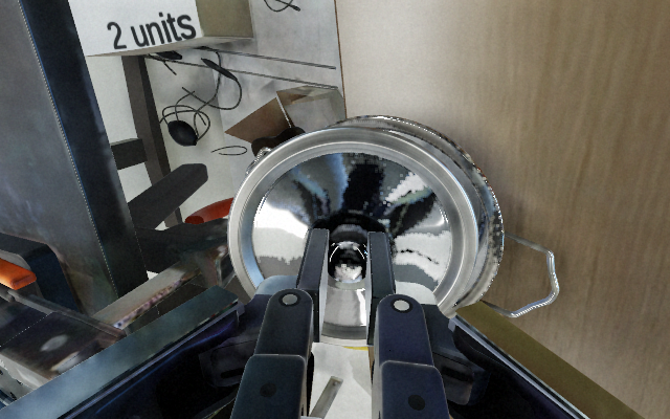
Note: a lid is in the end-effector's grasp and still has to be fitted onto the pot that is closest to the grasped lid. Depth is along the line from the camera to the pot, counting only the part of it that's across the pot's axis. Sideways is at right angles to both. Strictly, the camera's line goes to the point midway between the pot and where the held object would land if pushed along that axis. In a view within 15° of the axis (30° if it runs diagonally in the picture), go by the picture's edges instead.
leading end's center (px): (349, 248)
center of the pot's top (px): (376, 233)
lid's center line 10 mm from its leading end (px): (348, 261)
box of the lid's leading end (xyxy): [246, 145, 457, 329]
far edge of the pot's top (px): (323, 300)
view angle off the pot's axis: 32°
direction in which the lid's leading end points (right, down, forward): [0.09, -0.41, 0.91]
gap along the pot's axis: 15.1 mm
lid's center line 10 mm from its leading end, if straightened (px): (339, 260)
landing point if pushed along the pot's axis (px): (362, 232)
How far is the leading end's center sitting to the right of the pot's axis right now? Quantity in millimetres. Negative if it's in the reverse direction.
-5.2
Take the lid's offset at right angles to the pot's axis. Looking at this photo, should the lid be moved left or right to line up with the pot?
It should be moved right.
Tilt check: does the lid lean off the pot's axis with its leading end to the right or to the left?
left
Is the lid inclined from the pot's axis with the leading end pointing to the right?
no
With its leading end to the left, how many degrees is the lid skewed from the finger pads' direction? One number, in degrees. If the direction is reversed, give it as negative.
-2
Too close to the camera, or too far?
Too far.
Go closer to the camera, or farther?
Closer.
